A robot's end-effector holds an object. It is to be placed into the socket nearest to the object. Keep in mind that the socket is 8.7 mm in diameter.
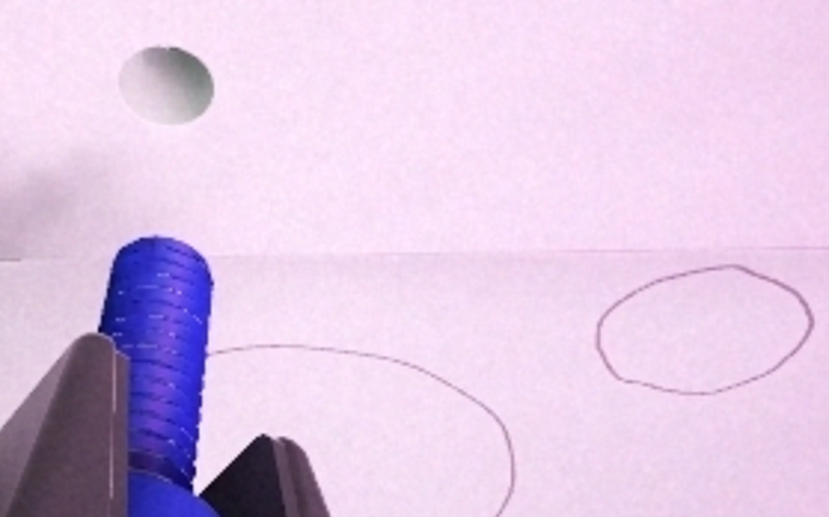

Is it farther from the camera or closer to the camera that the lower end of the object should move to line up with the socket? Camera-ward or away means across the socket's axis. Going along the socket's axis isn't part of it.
closer
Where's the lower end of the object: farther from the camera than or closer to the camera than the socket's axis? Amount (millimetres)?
2.8 mm farther
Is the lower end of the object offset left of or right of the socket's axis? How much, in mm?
2.6 mm right
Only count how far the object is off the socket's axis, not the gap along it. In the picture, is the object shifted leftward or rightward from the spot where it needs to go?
It's shifted rightward.
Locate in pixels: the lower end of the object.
(162, 273)
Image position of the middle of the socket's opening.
(165, 87)
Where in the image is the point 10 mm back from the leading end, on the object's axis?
(145, 381)
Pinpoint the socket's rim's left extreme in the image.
(119, 79)
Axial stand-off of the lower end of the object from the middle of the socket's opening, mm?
20.5 mm
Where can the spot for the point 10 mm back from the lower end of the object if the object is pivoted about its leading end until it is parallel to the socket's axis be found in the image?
(144, 380)
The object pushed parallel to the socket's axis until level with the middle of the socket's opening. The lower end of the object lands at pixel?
(188, 116)
